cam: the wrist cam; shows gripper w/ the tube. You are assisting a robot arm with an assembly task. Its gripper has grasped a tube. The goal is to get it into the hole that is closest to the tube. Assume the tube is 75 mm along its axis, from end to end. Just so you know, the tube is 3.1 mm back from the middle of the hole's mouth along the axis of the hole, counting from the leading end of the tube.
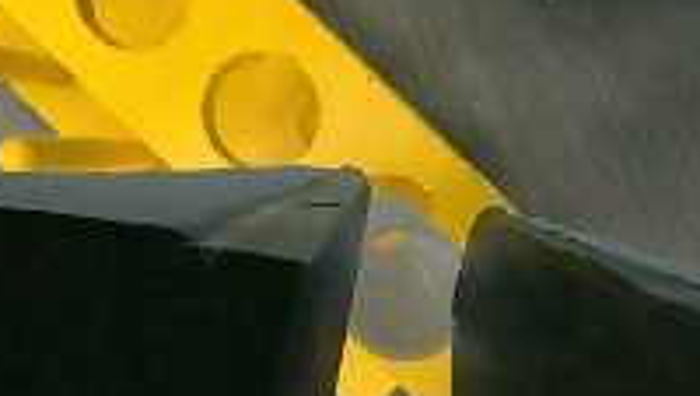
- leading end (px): [384, 224]
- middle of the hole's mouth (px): [387, 233]
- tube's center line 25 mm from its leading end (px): [388, 237]
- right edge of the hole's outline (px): [446, 233]
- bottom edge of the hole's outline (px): [387, 291]
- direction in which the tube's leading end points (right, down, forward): [-0.04, -0.10, 0.99]
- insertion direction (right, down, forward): [0.06, -0.12, 0.99]
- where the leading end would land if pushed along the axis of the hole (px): [386, 222]
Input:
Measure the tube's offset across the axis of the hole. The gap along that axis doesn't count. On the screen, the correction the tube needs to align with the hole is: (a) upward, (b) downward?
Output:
(b) downward
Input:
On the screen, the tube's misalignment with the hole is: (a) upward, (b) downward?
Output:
(a) upward
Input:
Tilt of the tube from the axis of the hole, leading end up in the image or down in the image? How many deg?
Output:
1° down
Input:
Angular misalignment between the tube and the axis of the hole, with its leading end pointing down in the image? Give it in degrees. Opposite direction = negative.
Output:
1
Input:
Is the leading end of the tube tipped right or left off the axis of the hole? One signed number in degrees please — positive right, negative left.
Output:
-5
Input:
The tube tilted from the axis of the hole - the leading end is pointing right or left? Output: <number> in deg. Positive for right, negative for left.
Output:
-5
